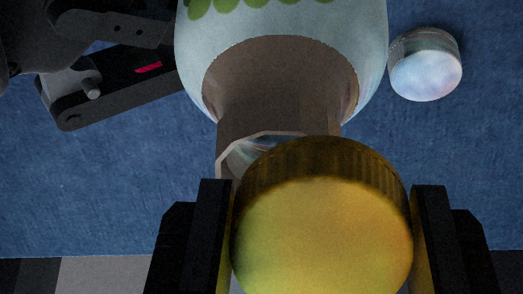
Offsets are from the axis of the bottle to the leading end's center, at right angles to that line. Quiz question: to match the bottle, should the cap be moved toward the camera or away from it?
Away from it
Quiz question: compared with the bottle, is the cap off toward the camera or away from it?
Toward it
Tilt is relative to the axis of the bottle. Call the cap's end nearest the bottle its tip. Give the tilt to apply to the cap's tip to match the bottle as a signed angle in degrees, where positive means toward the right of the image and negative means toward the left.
-2°
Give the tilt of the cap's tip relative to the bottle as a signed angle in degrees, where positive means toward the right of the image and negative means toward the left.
+2°
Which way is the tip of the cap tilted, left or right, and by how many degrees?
Right, 2 degrees
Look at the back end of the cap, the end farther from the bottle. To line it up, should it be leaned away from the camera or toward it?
Away
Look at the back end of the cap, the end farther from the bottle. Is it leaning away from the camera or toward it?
Toward it
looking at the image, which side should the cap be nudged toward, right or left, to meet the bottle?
left
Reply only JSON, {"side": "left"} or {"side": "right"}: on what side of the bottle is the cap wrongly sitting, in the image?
{"side": "right"}
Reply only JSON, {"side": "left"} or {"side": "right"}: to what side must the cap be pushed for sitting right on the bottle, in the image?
{"side": "left"}
